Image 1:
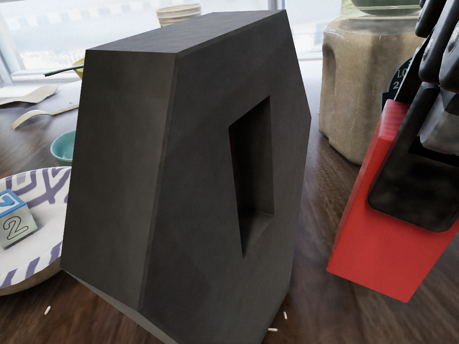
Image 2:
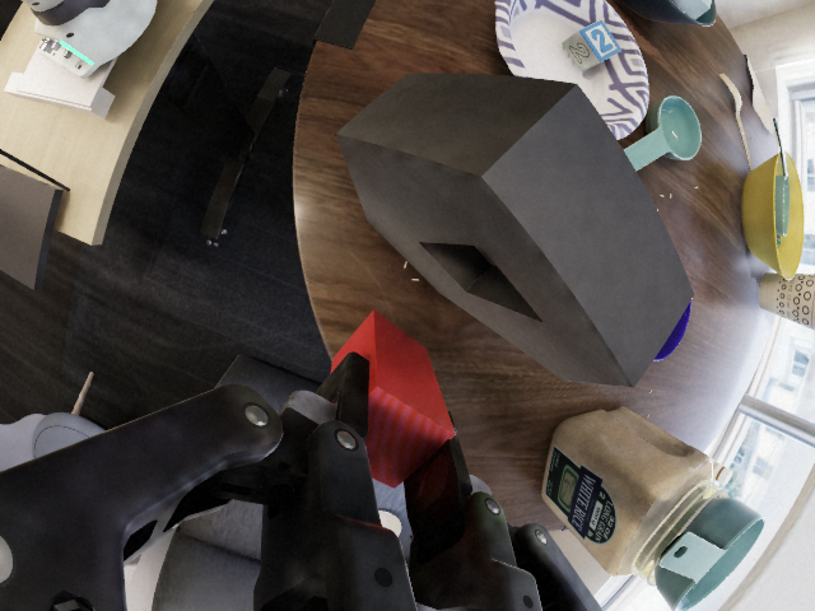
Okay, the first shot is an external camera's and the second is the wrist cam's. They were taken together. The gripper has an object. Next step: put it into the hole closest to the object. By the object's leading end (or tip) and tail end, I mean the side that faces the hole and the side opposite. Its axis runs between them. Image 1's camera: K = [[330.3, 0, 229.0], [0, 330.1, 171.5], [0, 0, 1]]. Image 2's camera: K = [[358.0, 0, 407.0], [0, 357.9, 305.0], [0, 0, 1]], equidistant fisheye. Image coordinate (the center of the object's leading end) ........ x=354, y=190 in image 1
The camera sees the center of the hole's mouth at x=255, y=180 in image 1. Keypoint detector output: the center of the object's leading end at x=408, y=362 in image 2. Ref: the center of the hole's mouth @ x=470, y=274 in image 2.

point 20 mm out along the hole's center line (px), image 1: x=302, y=191
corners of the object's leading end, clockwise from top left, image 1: x=387, y=97, x=379, y=136, x=325, y=271, x=339, y=222
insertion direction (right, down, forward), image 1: [-0.85, -0.20, 0.48]
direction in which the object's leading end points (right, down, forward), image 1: [-0.90, -0.31, 0.30]
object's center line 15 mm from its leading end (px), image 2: x=381, y=391
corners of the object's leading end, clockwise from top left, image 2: x=373, y=308, x=426, y=348, x=457, y=435, x=377, y=385
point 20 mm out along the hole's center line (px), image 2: x=432, y=315
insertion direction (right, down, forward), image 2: [0.69, -0.73, 0.03]
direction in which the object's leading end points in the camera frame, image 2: [0.64, -0.74, -0.19]
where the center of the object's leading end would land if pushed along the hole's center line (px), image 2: x=481, y=283
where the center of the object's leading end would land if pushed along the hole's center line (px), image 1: x=259, y=168
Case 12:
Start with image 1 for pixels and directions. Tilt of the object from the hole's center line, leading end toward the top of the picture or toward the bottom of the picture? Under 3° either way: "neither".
up
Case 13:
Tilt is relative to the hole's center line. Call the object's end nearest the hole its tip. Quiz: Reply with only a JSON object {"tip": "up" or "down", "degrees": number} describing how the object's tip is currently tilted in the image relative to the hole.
{"tip": "up", "degrees": 5}
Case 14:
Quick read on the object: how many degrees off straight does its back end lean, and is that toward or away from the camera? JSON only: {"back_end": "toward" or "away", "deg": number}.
{"back_end": "away", "deg": 11}
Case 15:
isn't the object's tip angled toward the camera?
yes
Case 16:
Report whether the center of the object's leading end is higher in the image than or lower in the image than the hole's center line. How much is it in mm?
5.0 mm higher
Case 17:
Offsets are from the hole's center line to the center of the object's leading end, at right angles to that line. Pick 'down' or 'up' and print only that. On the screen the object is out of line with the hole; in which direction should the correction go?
down
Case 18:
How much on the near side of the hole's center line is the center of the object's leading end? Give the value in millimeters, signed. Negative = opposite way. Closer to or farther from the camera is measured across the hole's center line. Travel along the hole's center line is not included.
-1.2
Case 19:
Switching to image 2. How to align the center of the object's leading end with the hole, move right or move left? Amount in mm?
4.9 mm left
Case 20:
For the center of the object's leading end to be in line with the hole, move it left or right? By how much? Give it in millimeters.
4.9 mm left
